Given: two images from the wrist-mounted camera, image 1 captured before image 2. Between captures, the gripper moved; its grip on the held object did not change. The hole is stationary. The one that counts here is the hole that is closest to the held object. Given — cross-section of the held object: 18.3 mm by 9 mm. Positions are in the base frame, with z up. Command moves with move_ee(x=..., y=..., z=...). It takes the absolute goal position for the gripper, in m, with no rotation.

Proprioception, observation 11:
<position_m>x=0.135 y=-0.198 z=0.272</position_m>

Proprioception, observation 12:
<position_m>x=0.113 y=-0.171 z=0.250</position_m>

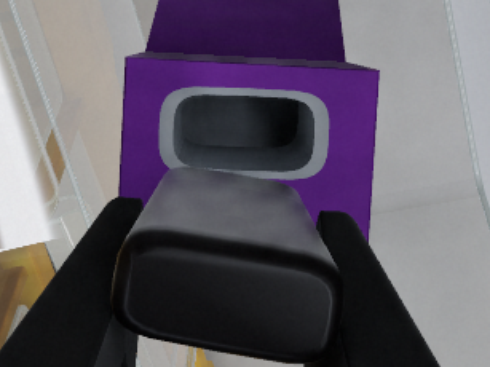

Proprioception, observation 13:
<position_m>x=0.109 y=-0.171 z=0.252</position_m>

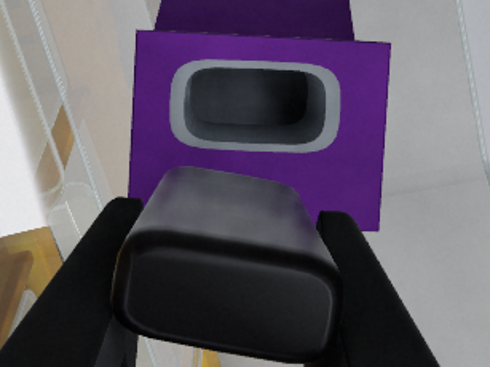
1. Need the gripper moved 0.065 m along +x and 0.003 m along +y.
move_ee(x=0.174, y=-0.168, z=0.252)
